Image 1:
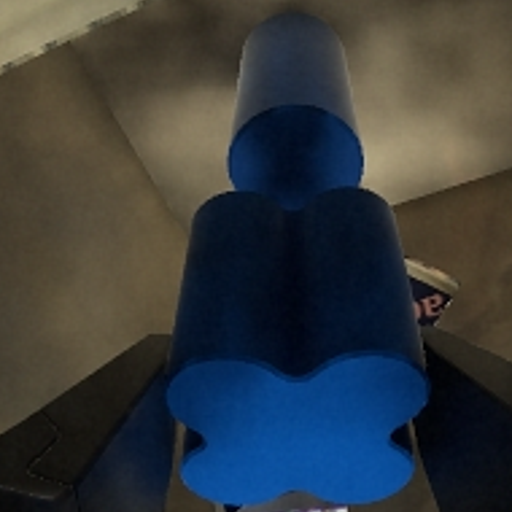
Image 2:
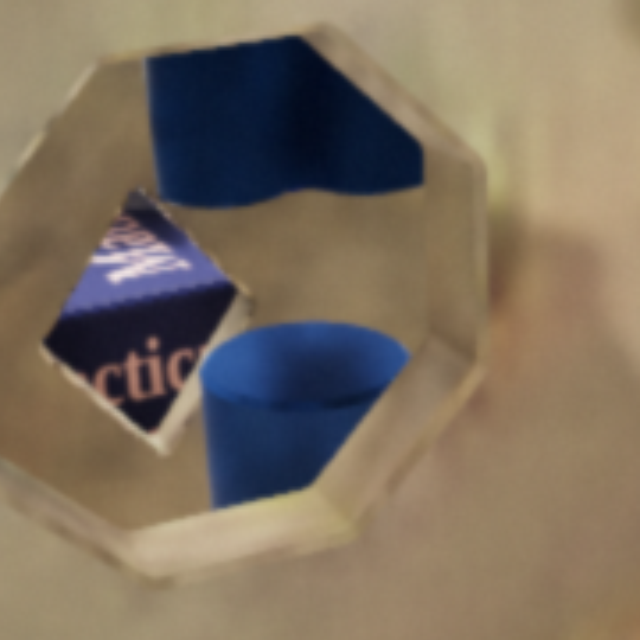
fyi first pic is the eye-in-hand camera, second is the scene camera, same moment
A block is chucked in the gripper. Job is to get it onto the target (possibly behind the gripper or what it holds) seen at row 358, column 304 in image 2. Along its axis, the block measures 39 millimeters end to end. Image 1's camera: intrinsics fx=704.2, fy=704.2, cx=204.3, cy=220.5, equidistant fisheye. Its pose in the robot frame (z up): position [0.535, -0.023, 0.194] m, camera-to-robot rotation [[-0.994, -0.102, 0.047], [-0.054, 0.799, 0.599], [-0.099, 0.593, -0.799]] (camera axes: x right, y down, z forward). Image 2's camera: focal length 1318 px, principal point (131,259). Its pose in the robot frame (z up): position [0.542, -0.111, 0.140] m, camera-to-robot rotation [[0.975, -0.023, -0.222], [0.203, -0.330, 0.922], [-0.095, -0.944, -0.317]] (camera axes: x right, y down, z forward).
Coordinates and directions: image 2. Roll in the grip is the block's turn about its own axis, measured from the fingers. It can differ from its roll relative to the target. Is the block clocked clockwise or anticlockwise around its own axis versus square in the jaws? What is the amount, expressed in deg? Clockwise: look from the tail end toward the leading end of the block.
anticlockwise, 3°
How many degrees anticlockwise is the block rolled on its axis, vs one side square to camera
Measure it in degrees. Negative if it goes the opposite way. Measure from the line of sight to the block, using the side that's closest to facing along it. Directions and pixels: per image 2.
3
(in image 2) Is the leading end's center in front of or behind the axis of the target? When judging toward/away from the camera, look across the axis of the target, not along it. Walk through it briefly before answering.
Image 2: leading end at (294,162), target at (304,358)
Image 1: leading end at (294,269), target at (295,168)
Let g be the gap along the axis, d the offset away from image 2's camera, and s the offset to the right in image 2
s ≈ 0.2 mm
In image 2 it looks 26.3 mm out along the axis: 0.92 g + 0.4 d = 26.3
In image 1 it looks 18.8 mm out along the axis: 0.53 g + 0.85 d - 0.03 s = 18.8
Solving: g = 26.0 mm, d = 5.9 mm
=> behind
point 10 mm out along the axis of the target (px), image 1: (296,194)
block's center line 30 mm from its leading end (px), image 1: (296,393)
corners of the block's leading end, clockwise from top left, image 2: (162,140), (411,116), (458,189), (154,216)
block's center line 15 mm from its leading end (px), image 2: (286,51)
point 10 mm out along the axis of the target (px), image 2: (300,289)
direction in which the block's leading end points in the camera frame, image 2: [0.11, 0.94, 0.33]
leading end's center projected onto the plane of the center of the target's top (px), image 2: (305,341)
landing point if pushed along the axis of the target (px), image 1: (294,191)
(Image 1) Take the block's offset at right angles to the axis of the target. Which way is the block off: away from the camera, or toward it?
away
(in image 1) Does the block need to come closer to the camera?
Yes.
